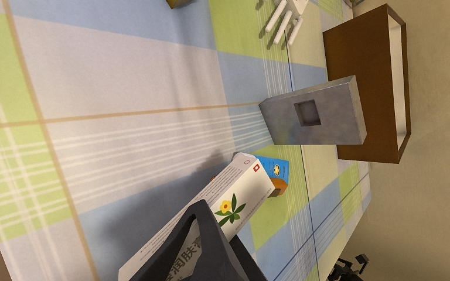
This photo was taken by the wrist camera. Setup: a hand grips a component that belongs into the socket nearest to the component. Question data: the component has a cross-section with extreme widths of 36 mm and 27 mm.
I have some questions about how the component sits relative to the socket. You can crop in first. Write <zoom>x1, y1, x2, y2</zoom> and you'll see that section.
<zoom>110, 11, 380, 281</zoom>
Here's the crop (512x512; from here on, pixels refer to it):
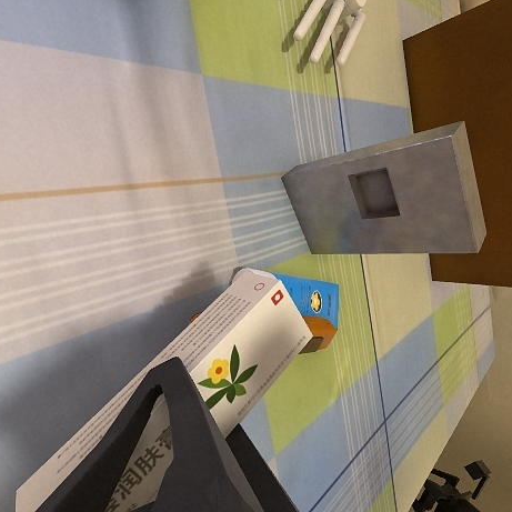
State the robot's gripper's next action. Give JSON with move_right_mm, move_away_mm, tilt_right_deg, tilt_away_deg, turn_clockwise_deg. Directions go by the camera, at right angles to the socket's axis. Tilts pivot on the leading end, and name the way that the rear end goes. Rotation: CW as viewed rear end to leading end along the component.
{"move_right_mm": -0.4, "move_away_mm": 5.9, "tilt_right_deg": 1, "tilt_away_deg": -12, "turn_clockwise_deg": 0}
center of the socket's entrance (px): x=373, y=195
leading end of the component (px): x=278, y=302
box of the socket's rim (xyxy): [347, 167, 400, 219]
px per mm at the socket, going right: 1.4
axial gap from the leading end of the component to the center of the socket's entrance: 127 mm
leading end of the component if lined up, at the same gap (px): x=273, y=306
